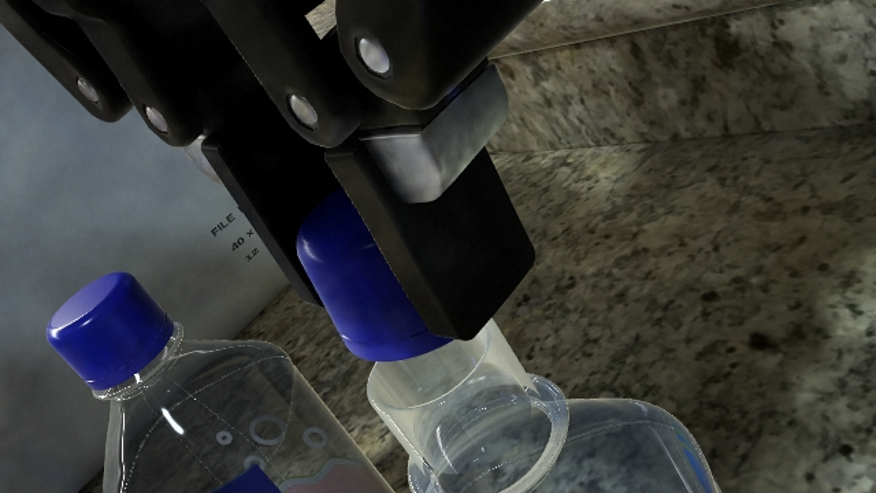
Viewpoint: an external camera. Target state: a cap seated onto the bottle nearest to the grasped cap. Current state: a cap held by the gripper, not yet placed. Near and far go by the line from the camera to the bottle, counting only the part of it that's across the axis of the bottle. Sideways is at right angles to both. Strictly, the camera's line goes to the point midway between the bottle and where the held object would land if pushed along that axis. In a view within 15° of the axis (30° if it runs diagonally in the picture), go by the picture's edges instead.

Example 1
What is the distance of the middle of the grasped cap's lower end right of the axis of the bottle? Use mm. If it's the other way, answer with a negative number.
+4.2
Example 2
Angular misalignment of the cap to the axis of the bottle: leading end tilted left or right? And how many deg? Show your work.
Leading end at (423, 304)
10 mm back along its center line: (400, 258)
If it were straight, that would be at (395, 261)
The difference has a component of 6.3 px right
At about 5.85 px/mm, that's 6.3 / 5.85 = 1.1 mm
Its rear end leans asin(1.1 / 10) = 6° that way, so its leading end points left
Answer: Left, 6 deg
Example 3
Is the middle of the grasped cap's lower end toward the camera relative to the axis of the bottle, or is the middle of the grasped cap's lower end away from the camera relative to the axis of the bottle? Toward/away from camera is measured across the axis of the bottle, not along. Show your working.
Leading end at (423, 304), bottle at (430, 358)
Gap along the axis ≈ 5.1 mm
Pushed straight on, it lands at (436, 324)
Its miss has a component of 24.9 px away from the camera
Scale that way ≈ 3.05 px/mm
Offset = 24.9 / 3.05 = 8.2 mm
Answer: Away
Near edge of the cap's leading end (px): (450, 343)
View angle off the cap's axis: 60 deg
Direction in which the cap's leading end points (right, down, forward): [0.38, 0.81, 0.45]
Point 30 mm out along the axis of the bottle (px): (337, 223)
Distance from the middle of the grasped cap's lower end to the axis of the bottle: 9.2 mm
